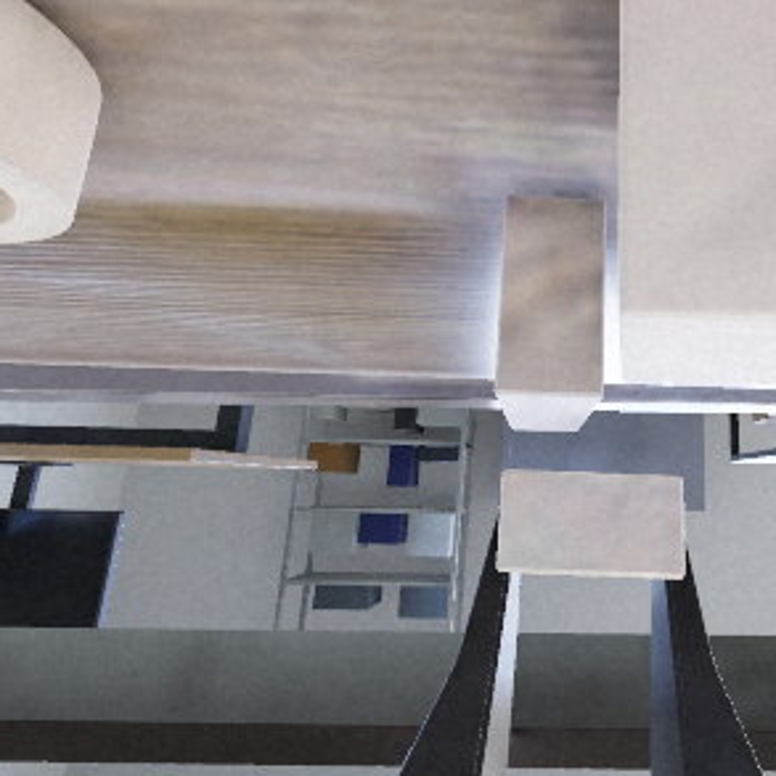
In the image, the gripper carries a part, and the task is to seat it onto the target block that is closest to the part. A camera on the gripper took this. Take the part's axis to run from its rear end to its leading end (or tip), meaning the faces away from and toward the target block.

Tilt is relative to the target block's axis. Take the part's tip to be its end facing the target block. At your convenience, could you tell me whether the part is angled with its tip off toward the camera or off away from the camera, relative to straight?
Away
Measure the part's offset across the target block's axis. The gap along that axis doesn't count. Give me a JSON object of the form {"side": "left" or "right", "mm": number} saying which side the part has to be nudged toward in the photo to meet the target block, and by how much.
{"side": "left", "mm": 8}
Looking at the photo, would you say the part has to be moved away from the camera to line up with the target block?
No
